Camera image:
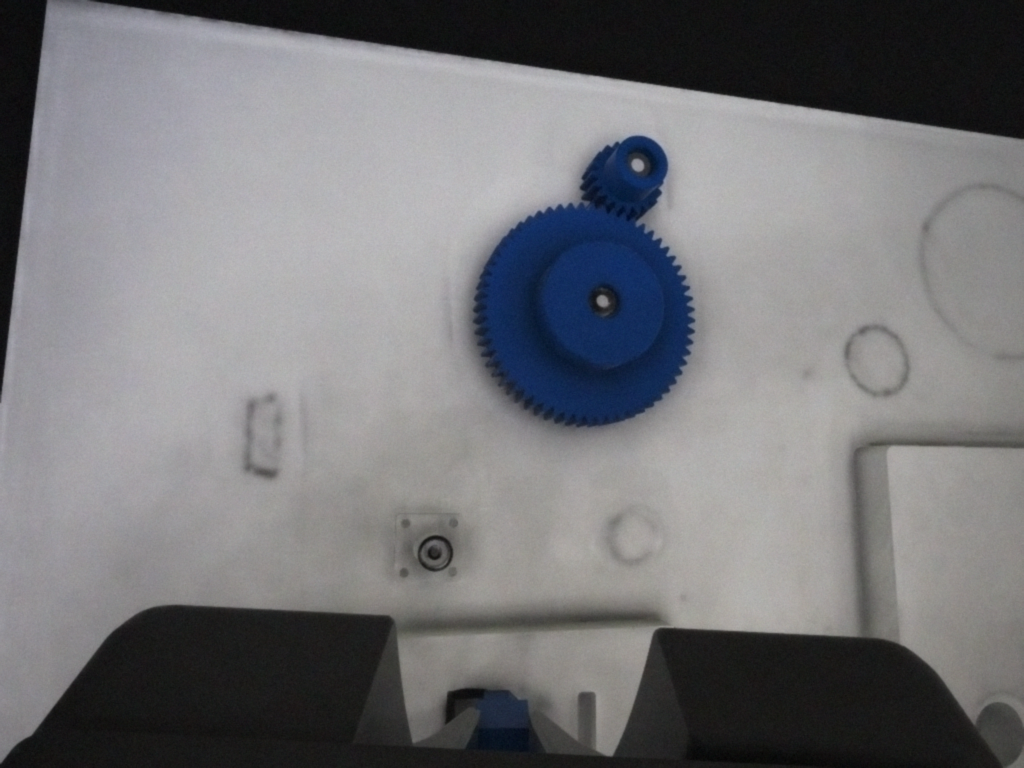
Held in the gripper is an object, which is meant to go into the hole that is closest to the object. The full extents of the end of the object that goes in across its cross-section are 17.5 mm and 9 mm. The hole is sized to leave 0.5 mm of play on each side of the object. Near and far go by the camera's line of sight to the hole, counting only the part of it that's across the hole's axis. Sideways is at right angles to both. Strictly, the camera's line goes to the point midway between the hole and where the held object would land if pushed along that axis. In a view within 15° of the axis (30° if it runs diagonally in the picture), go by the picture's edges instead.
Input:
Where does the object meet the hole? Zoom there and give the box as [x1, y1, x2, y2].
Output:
[420, 598, 590, 768]
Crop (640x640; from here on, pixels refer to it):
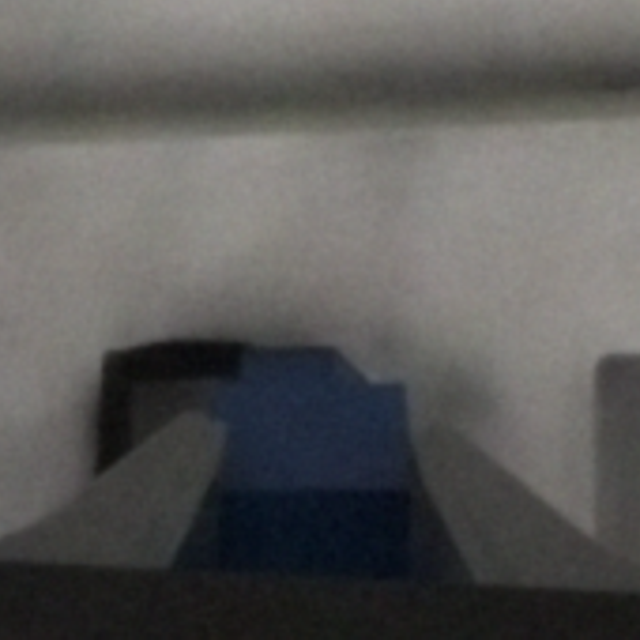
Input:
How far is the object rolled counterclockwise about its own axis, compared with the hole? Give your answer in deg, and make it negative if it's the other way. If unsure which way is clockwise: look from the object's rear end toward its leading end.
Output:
1.4
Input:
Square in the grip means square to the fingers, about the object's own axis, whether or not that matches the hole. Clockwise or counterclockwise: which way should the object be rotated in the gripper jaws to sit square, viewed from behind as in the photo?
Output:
Clockwise
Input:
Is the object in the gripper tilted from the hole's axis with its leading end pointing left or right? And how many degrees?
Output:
Right, 13.1°
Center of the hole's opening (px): (205, 528)
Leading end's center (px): (313, 486)
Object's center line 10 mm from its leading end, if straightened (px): (348, 545)
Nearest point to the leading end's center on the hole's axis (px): (211, 543)
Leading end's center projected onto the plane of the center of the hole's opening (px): (305, 473)
